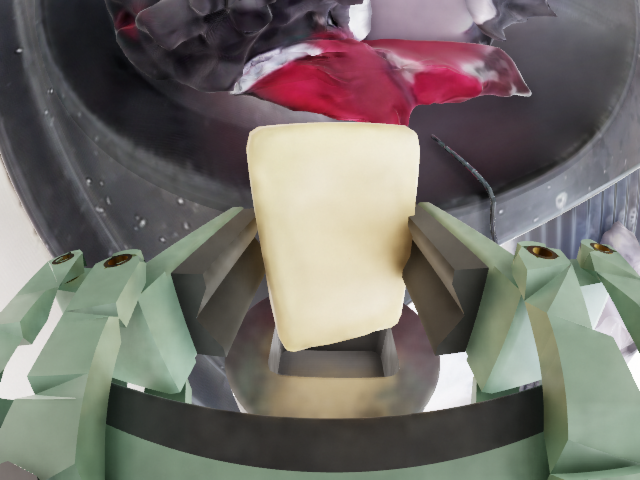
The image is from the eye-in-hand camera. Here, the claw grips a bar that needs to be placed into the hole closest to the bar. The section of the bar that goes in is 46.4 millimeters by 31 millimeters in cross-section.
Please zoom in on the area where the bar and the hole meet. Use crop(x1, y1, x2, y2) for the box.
crop(170, 50, 530, 410)
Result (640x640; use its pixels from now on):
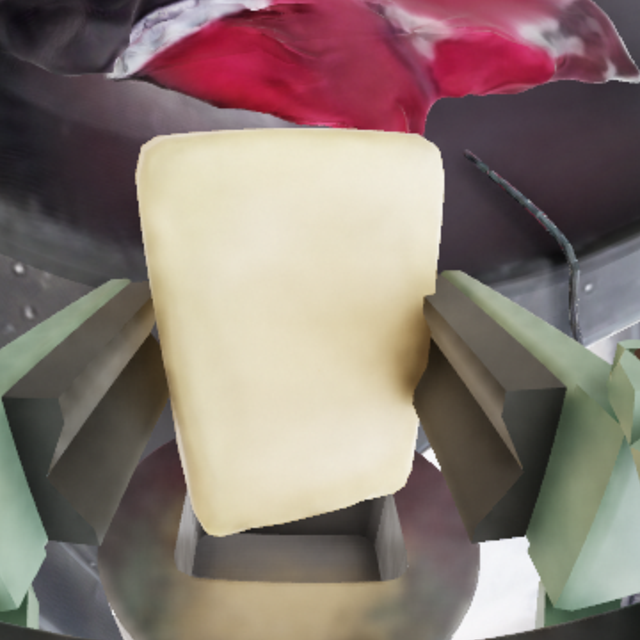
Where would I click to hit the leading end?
[292, 478]
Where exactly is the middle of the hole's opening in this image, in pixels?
[291, 522]
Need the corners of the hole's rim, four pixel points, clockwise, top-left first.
[191, 469], [387, 473], [412, 579], [168, 576]
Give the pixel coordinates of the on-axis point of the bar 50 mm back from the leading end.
[288, 259]
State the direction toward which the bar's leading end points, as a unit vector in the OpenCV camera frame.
[0.04, 0.89, 0.45]
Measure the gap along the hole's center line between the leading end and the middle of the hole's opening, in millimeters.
4 mm
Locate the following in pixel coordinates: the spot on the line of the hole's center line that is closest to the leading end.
[292, 510]
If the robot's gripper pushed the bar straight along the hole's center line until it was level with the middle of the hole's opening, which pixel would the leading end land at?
[291, 490]
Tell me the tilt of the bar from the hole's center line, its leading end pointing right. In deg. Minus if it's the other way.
3
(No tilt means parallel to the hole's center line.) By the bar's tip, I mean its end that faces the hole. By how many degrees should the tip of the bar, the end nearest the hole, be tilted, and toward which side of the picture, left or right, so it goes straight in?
3° to the left
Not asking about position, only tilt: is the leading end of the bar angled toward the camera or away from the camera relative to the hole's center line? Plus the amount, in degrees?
0°
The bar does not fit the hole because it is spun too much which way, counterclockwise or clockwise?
counterclockwise
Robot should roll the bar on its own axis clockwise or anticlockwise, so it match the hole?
clockwise
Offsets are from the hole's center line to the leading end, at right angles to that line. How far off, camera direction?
10 mm too far from the camera.
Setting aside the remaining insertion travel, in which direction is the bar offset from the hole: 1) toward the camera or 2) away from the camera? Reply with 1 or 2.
2
